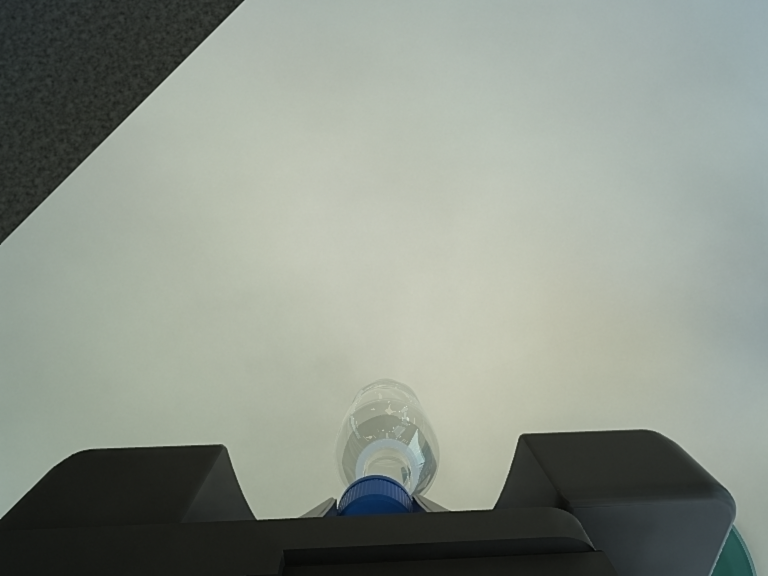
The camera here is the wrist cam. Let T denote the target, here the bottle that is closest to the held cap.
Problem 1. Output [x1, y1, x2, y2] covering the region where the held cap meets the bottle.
[280, 396, 460, 576]
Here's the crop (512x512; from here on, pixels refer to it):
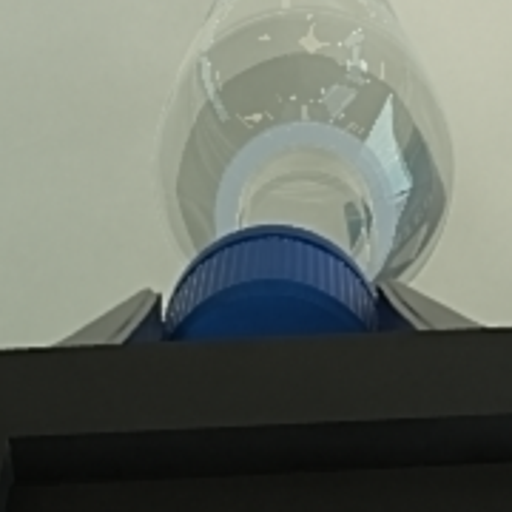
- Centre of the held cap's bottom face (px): [272, 334]
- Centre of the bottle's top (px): [306, 245]
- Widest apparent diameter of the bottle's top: 153 px
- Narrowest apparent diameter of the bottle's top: 143 px
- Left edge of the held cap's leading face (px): [162, 334]
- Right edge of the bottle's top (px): [379, 245]
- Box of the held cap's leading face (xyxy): [163, 223, 382, 446]
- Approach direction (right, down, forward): [0.00, 0.10, 0.99]
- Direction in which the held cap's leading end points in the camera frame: [-0.01, 0.03, 1.00]
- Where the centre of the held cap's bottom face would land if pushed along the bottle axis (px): [275, 247]
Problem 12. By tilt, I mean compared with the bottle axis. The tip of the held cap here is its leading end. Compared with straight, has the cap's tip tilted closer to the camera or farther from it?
Closer to the camera.
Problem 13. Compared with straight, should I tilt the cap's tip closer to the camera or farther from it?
Farther from the camera.
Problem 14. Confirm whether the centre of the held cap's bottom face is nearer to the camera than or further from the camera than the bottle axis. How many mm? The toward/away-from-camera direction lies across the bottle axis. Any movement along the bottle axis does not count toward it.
0 mm
